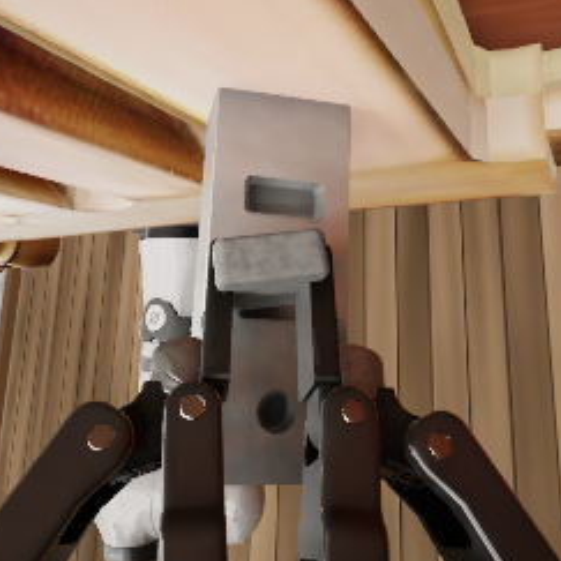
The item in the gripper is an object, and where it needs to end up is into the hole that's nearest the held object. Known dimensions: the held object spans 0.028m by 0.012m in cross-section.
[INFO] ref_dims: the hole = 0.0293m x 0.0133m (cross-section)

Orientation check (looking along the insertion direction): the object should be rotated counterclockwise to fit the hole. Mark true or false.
False
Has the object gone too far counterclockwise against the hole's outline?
Yes
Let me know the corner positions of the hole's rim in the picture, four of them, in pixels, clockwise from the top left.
(240, 277), (322, 283), (321, 322), (237, 317)
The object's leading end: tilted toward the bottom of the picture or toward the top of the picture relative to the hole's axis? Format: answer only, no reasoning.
Down
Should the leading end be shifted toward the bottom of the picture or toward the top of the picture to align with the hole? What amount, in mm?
Down, 2.7 mm
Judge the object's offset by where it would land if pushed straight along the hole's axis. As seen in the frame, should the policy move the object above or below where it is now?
Below
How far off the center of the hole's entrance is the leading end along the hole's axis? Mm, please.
Can't tell exactly at this size: probably 7 to 25 mm. A closer look would help.
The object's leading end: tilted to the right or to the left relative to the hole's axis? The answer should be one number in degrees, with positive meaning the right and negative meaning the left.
7
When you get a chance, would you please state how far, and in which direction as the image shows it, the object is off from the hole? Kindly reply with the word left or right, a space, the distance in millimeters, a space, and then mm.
left 10.3 mm
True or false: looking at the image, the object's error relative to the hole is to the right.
False
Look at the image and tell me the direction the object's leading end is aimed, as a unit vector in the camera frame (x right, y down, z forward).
[-0.09, 0.34, 0.94]
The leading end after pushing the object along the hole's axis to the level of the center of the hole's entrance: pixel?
(251, 291)
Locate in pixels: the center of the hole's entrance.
(281, 300)
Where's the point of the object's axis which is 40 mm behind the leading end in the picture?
(272, 257)
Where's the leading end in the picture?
(257, 290)
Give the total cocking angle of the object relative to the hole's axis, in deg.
11°
